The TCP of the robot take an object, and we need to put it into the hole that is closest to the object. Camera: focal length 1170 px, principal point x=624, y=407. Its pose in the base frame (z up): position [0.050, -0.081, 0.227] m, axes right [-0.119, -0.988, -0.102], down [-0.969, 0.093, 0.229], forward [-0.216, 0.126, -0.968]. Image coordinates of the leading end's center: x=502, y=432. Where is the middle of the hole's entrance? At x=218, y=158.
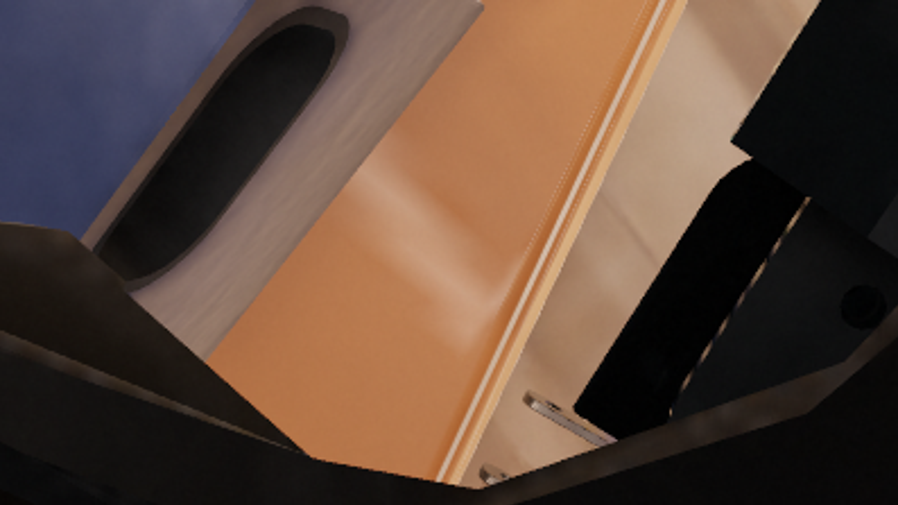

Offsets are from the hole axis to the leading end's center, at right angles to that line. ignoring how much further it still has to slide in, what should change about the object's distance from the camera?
make it closer

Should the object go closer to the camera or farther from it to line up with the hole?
Closer

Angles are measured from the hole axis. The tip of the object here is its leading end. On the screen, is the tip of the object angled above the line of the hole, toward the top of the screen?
No

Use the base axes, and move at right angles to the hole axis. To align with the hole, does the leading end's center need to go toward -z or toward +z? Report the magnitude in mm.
+z, 6.1 mm

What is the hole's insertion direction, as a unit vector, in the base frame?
[0.75, 0.67, 0.00]

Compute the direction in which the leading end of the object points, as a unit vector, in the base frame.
[0.62, 0.77, 0.17]

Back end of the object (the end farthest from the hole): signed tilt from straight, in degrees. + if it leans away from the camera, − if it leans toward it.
6°

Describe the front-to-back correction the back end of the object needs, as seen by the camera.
Leaning toward the camera

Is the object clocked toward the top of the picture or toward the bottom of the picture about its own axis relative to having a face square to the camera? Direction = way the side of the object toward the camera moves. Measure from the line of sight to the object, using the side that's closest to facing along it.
down

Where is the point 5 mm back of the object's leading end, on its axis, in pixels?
x=532, y=448

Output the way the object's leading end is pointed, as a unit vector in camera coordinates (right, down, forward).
[-0.85, -0.49, -0.20]

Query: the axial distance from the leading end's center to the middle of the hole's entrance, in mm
53.4 mm

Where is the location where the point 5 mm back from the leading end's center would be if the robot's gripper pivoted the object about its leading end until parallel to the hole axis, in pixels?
x=528, y=454

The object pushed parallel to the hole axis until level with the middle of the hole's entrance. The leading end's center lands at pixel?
x=217, y=183

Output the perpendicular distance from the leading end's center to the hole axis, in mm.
7.8 mm
